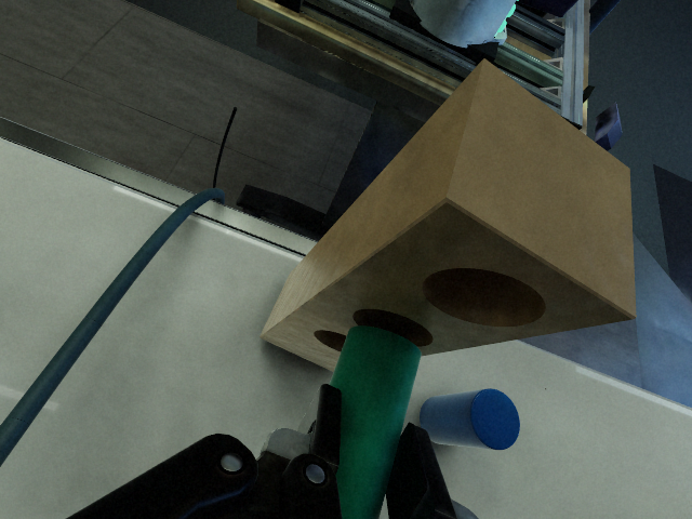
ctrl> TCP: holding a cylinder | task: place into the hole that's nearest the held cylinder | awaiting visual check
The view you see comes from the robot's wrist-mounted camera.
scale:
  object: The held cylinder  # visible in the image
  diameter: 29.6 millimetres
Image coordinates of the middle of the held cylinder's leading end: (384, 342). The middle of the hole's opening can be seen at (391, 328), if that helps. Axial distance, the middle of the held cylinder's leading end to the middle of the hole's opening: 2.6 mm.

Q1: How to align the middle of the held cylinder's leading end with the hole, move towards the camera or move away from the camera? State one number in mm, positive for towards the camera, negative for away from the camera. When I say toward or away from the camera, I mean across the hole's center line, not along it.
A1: 9.7

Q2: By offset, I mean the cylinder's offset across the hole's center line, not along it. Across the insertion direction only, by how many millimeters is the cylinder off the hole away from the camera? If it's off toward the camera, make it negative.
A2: +9.7 mm

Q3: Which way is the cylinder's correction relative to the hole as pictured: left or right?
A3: Right

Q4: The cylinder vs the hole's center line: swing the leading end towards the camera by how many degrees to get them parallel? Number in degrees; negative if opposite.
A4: -0.6

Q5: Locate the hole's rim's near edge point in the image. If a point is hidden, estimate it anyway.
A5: (396, 313)

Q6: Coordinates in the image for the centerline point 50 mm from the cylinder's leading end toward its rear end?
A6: (341, 481)

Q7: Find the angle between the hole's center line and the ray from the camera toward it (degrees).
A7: 70.0°

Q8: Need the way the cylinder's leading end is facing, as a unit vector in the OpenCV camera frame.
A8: [0.34, -0.82, 0.46]

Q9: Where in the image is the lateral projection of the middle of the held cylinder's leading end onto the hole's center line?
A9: (389, 335)

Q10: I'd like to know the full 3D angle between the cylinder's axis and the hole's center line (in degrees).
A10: 0.7°

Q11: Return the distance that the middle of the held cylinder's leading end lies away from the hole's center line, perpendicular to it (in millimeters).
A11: 9.7 mm
